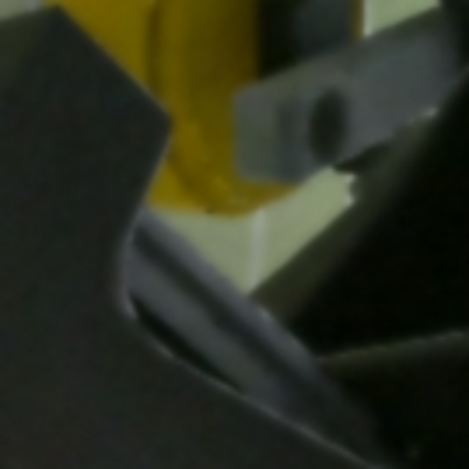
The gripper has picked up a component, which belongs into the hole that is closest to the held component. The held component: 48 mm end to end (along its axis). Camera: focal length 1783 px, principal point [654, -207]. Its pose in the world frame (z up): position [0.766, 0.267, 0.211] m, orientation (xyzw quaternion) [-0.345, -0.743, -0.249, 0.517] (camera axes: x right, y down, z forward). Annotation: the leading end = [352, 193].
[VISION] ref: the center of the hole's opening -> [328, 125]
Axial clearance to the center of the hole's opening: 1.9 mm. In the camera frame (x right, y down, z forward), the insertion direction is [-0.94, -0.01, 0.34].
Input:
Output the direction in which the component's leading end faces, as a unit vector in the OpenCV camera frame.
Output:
[-0.88, 0.44, 0.20]
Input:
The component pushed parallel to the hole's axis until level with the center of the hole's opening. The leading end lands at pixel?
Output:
[335, 191]
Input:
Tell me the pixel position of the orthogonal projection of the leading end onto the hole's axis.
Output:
[345, 126]
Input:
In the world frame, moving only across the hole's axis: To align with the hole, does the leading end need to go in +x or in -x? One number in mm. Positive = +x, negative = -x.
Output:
-4
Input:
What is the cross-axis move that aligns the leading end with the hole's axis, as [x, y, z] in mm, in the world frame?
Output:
[-4.4, -5.8, 0.0]
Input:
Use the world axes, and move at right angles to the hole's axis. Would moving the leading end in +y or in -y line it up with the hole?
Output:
-y
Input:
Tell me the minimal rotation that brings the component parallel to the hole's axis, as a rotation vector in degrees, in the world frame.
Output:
[-12, 25, 0]
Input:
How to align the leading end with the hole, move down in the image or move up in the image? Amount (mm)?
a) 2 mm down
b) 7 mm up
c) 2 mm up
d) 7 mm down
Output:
b
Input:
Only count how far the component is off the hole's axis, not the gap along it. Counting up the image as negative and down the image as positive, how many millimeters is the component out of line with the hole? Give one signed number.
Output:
+7 mm
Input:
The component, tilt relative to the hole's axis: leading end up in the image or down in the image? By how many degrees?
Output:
28° down
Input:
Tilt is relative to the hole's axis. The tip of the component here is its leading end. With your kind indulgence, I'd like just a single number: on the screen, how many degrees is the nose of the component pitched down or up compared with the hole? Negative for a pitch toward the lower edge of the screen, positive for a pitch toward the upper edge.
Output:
-28°
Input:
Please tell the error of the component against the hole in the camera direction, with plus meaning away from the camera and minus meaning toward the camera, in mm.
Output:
+3 mm
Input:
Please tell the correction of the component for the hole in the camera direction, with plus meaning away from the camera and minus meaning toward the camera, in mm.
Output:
-3 mm
